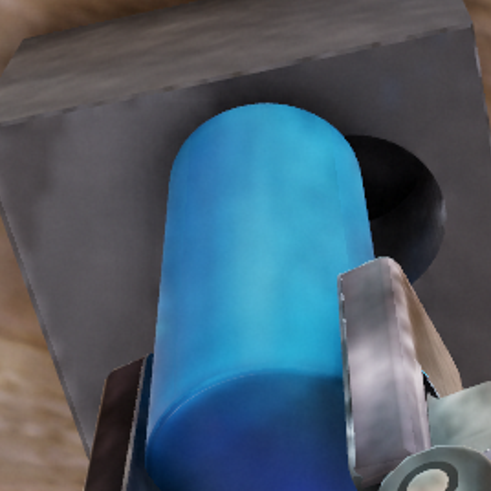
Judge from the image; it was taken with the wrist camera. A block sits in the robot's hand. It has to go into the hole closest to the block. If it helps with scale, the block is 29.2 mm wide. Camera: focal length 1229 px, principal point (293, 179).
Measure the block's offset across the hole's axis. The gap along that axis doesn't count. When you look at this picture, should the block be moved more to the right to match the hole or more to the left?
right
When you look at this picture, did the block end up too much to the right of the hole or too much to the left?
left
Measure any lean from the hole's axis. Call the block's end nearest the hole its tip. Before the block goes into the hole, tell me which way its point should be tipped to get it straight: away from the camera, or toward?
Away
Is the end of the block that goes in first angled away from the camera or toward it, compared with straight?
toward
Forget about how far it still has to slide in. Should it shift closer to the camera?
No
